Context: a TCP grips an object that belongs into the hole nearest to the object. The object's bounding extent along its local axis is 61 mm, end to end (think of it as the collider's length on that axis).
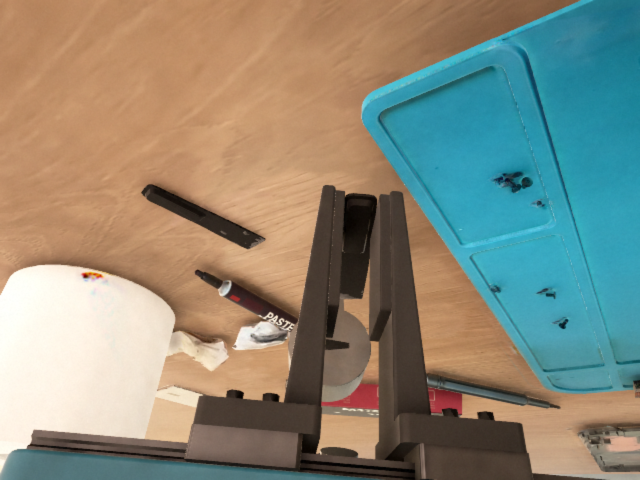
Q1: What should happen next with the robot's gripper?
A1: Tilt the object's tail end 5° toward the viewer, pivoting on its leading end. Move the object 0.0022 m to the left and 0.0101 m toward the viewer. Then push it straight in.
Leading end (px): (343, 299)
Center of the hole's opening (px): (329, 344)
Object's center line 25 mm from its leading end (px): (350, 263)
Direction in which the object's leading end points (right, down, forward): [-0.06, 0.63, 0.78]
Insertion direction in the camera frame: [-0.05, 0.56, 0.83]
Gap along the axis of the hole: 0.0267 m
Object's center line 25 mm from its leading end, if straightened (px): (349, 268)
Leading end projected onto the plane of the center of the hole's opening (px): (338, 325)
